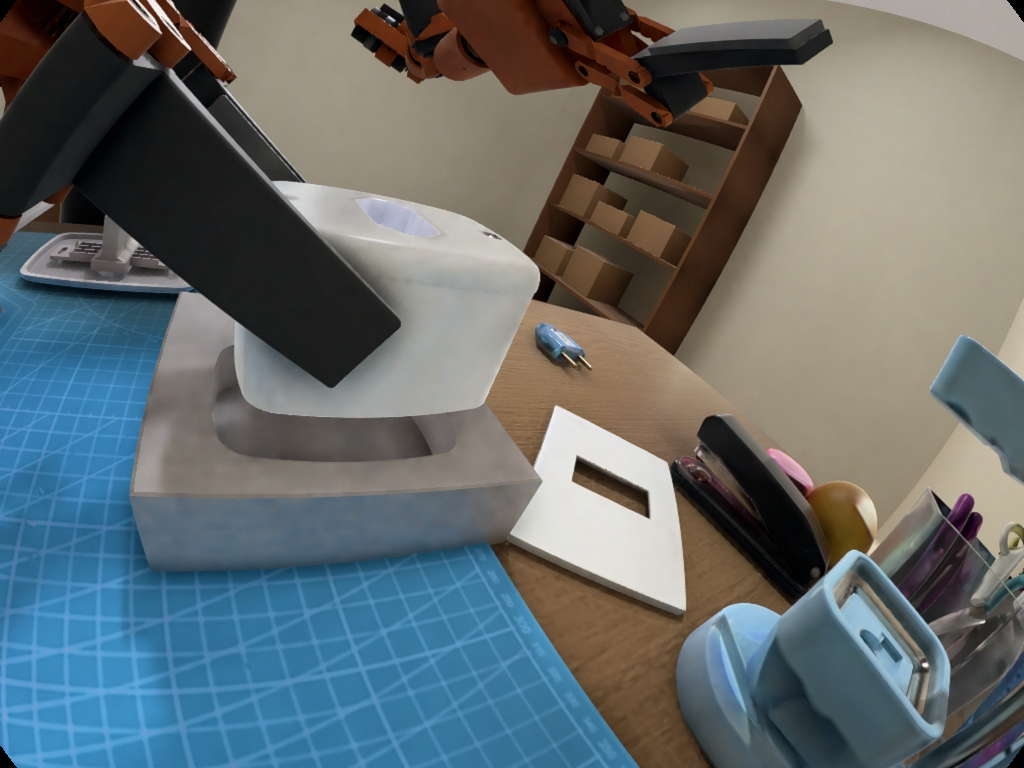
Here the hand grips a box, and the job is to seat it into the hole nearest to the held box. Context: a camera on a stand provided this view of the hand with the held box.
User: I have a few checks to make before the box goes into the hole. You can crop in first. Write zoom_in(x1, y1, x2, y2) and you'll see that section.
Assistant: zoom_in(100, 180, 530, 610)
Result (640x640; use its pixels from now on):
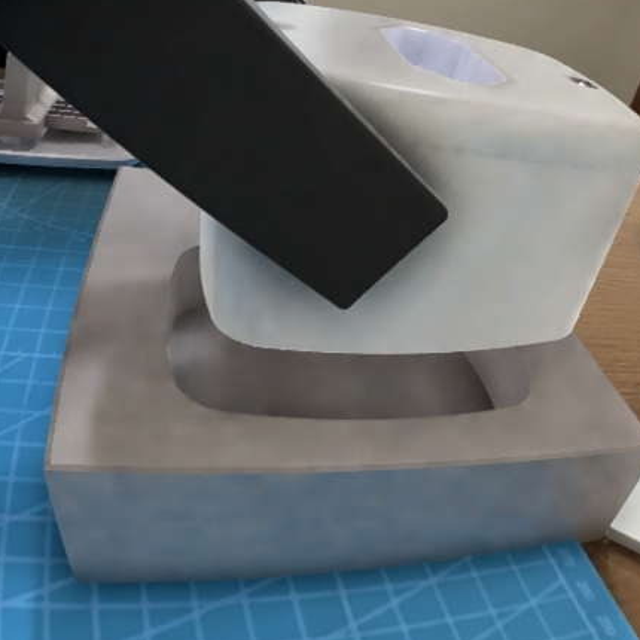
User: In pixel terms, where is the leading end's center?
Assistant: (384, 266)
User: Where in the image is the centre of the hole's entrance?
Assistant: (346, 320)
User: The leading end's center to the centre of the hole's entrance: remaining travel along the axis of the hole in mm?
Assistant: 15.0 mm
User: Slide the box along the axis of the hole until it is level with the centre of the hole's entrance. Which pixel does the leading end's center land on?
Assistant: (369, 322)
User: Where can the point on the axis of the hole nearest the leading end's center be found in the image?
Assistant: (360, 263)
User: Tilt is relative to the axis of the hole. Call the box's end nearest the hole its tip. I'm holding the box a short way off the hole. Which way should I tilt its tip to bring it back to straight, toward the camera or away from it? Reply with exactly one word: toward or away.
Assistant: toward
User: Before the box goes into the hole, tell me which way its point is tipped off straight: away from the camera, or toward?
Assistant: Away
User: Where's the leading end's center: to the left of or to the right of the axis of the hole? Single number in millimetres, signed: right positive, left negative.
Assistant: 5.2
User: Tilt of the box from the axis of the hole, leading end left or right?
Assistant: right
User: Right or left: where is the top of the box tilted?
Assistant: left
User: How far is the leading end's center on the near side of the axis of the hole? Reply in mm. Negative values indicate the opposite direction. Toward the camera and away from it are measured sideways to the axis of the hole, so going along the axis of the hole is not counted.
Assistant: -1.5
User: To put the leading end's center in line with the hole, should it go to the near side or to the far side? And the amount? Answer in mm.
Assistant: 1.5 mm to the near side
